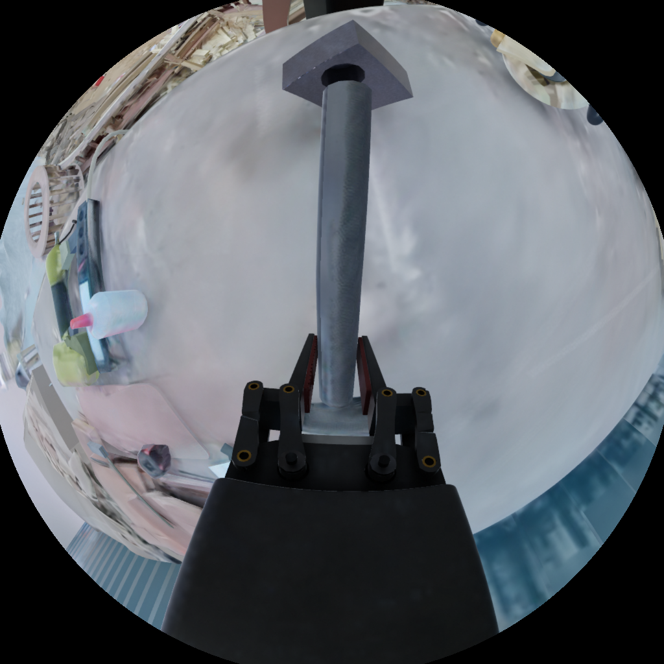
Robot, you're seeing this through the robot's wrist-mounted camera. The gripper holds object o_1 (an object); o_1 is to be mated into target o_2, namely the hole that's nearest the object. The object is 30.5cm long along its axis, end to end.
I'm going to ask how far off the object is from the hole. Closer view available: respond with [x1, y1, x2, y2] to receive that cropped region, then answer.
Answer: [170, 0, 480, 310]
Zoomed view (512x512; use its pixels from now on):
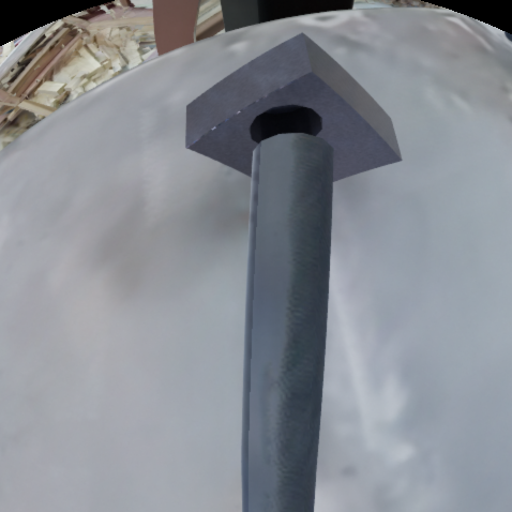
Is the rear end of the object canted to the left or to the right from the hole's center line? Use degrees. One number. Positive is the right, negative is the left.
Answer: -6
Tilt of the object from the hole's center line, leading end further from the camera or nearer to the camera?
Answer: nearer
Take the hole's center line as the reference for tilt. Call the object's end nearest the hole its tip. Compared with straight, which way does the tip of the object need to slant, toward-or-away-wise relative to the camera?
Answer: Away from the camera
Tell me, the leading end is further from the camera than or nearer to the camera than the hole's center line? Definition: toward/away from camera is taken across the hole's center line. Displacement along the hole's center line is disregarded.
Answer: nearer
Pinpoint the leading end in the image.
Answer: (293, 153)
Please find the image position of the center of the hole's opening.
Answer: (285, 127)
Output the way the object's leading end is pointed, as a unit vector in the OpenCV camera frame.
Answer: [0.03, -0.91, -0.41]
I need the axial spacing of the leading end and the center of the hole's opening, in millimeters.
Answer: 37
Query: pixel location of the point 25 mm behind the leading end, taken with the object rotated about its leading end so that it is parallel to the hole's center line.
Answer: (297, 191)
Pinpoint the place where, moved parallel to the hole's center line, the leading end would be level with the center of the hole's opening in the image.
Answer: (286, 105)
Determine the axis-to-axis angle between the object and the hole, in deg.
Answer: 9
